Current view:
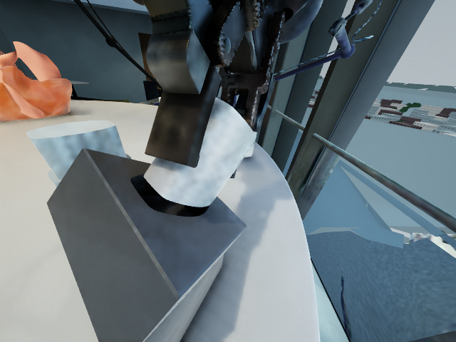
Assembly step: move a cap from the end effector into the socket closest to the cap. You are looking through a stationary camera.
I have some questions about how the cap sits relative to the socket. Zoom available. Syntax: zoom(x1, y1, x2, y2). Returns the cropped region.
zoom(60, 70, 270, 280)
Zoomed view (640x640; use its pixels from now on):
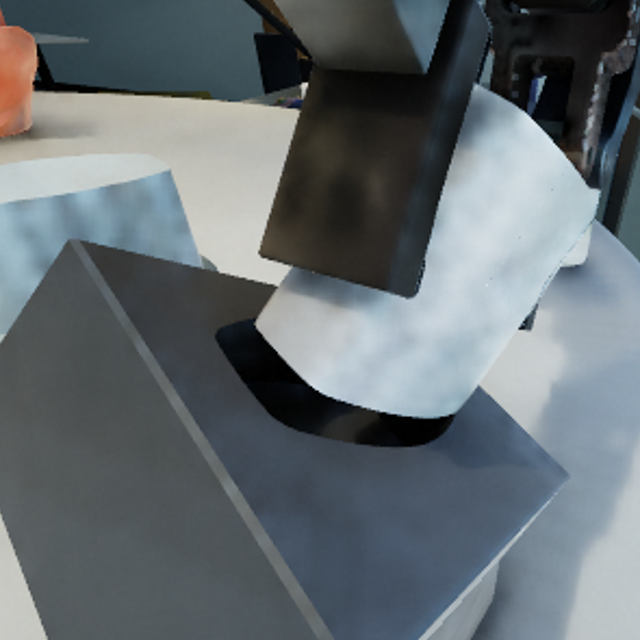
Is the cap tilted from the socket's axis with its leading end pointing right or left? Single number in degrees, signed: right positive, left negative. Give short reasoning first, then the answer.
Leading end at (381, 364)
30 mm back along its center line: (475, 227)
If it were straight, that would be at (483, 233)
The difference has a component of 9.4 px left
At about 5.77 px/mm, that's 9.4 / 5.77 = 1.6 mm
Its back end leans asin(1.6 / 30) = 3° that way, so its leading end points right
Answer: 3
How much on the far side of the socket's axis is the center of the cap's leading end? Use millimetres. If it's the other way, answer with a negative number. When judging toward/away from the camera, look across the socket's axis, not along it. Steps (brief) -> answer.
Leading end at (381, 364), socket at (363, 376)
Gap along the axis ≈ 3.0 mm
Pushed straight in, it lands at (371, 377)
Its miss has a component of 4.1 px away from the camera
Scale that way ≈ 2.37 px/mm
Offset = 4.1 / 2.37 = 1.7 mm
Answer: 1.7
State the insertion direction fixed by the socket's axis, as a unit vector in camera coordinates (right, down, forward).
[-0.62, 0.78, 0.10]
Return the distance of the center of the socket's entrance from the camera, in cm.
8.2 cm
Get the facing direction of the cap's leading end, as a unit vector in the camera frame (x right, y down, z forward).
[-0.58, 0.81, 0.07]
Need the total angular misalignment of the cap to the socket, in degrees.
4 deg
